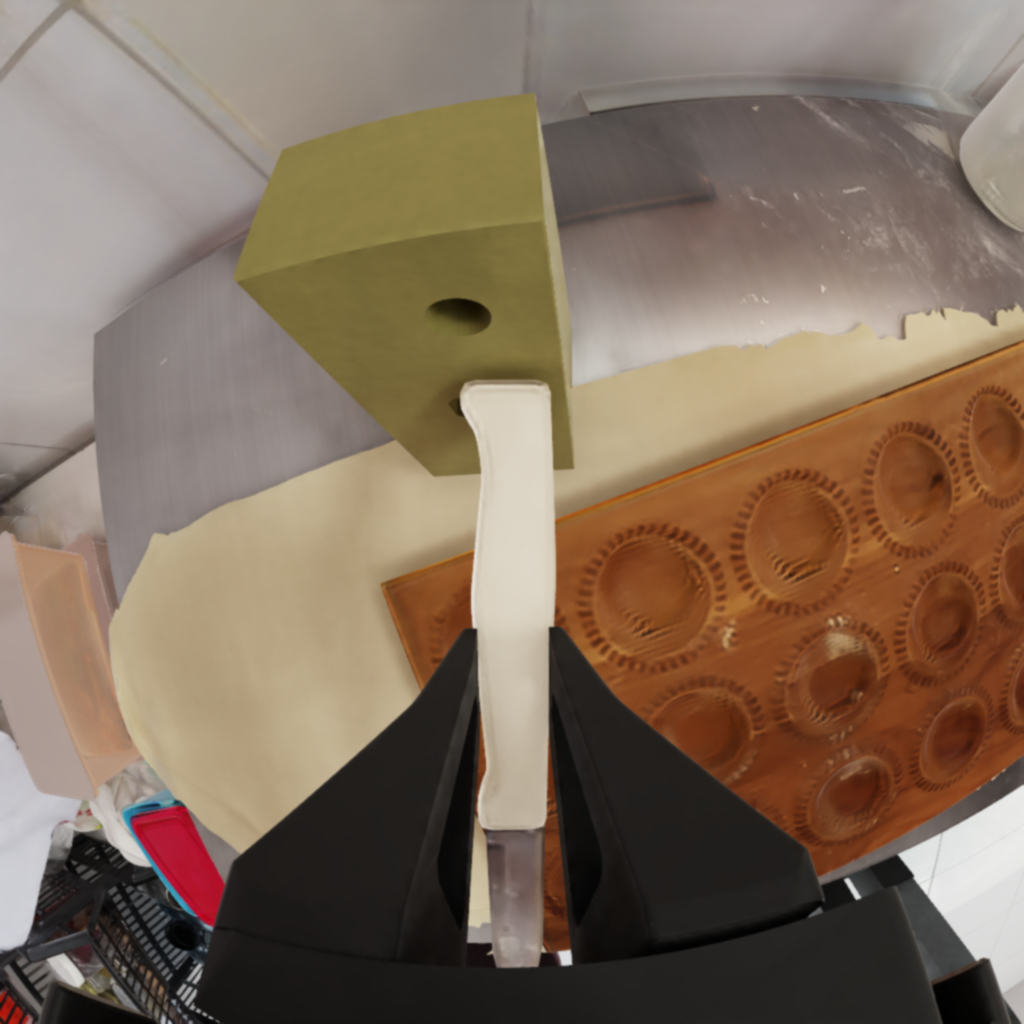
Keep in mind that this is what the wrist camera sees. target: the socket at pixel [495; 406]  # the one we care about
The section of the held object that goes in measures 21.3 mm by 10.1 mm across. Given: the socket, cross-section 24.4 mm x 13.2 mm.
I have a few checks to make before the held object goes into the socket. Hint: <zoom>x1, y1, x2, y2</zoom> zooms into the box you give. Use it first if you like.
<zoom>270, 290, 710, 730</zoom>
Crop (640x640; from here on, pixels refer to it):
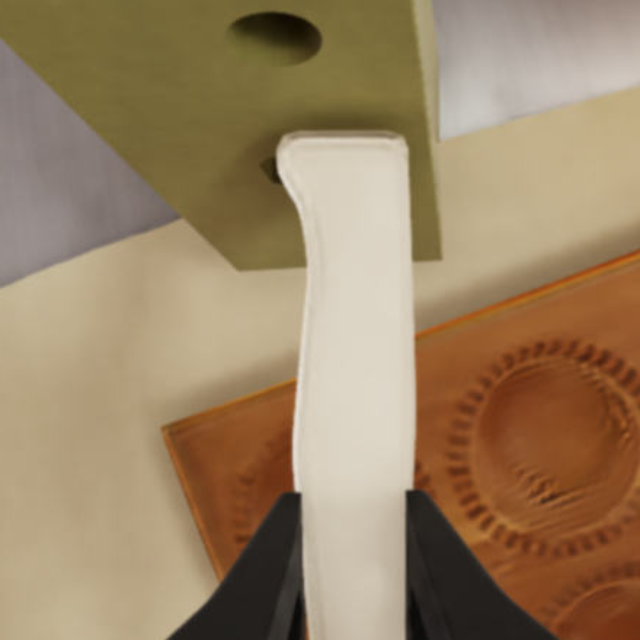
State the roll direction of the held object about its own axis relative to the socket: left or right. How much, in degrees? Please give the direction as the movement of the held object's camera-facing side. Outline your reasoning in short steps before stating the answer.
Across its leading end, its midline runs from [283, 136] to [404, 137]
Matched to the socket, that would run from [285, 140] to [404, 133]
So it's rolled about 10° right
=> Right, 10°
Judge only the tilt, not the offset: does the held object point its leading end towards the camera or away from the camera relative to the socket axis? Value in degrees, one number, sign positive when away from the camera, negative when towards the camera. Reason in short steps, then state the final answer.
If it were straight, the held object would be seen about 63° from end-on
It's seen about 70° from end-on
Its tail end leans 70 - 63 = 7° away from the camera, so its leading end points towards the camera
=> -7
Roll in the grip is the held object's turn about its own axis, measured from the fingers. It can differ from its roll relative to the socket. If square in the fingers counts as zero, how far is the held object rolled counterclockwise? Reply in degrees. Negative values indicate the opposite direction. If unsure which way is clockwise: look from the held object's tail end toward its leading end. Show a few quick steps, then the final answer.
Across its leading end, its midline runs from [283, 136] to [404, 137]
Square in the fingers, that would run from [283, 137] to [404, 136]
So it's rolled about 1° clockwise
=> -1
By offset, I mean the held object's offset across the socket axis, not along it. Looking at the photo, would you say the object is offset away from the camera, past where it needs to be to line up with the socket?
No
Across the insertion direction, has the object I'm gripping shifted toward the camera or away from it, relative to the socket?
It has shifted toward the camera.
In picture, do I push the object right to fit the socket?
No
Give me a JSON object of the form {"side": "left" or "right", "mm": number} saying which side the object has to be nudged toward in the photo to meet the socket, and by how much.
{"side": "left", "mm": 2.7}
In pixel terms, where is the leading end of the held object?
[344, 136]
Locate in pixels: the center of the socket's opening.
[328, 168]
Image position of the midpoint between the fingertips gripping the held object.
[353, 520]
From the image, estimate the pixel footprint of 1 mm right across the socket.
5.5
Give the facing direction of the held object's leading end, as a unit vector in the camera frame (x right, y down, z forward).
[0.00, -1.00, 0.09]
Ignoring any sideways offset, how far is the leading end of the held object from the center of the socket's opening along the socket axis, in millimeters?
1.8 mm
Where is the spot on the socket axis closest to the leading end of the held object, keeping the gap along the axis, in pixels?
[328, 177]
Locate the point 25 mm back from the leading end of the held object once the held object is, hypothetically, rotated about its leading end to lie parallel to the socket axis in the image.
[345, 285]
